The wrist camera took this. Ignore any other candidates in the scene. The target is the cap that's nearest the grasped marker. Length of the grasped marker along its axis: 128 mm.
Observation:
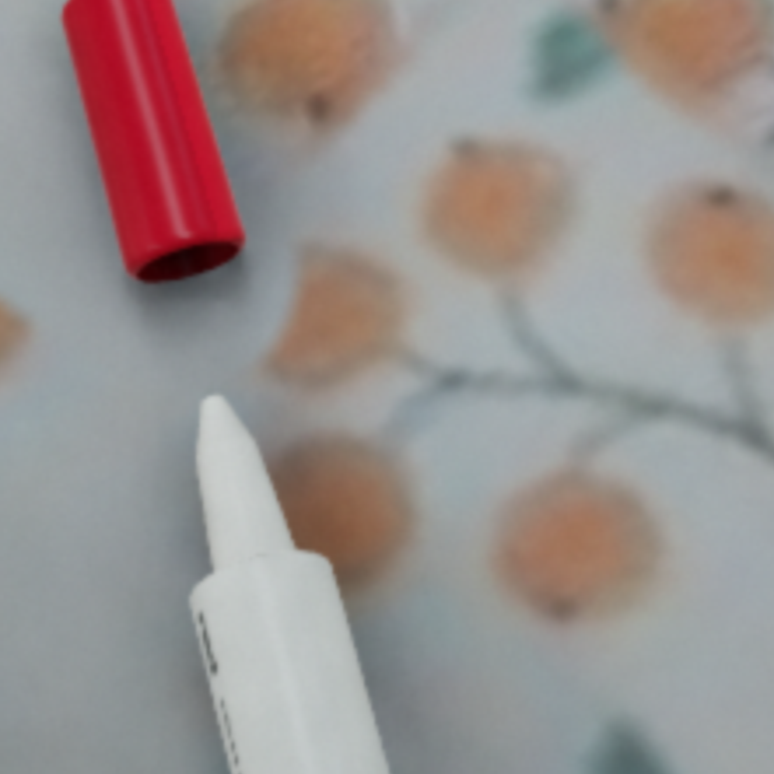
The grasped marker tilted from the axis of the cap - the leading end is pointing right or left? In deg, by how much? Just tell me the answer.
Right, 1°

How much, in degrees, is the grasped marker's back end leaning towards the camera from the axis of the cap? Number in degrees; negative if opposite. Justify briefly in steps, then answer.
If it were straight, the grasped marker would be seen about 79° from end-on
It's seen about 63° from end-on
Its back end leans 79 - 63 = 16° towards the camera, so its leading end points away from the camera
Final answer: 16

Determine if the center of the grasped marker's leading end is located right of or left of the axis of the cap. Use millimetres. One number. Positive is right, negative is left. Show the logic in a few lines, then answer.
Leading end at (212, 400), cap at (187, 262)
Gap along the axis ≈ 17.9 mm
Pushed straight in, it lands at (176, 271)
Its miss has a component of 13.4 px left
Scale that way ≈ 7.67 px/mm
Offset = 13.4 / 7.67 = 1.7 mm
Final answer: -1.7

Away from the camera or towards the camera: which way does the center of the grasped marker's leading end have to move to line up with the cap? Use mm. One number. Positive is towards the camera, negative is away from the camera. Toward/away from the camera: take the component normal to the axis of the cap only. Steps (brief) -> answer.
Leading end at (212, 400), cap at (187, 262)
Gap along the axis ≈ 17.9 mm
Pushed straight in, it lands at (176, 271)
Its miss has a component of 5.3 px away from the camera
Scale that way ≈ 2.09 px/mm
Offset = 5.3 / 2.09 = 2.5 mm
Final answer: 2.5

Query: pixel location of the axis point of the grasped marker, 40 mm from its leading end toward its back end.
(287, 688)

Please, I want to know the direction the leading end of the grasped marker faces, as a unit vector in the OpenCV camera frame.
[-0.24, -0.87, 0.44]

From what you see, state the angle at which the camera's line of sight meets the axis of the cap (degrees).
74°

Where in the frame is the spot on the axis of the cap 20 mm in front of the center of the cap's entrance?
(229, 408)

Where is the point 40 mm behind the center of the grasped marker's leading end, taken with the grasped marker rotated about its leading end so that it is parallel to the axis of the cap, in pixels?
(297, 701)
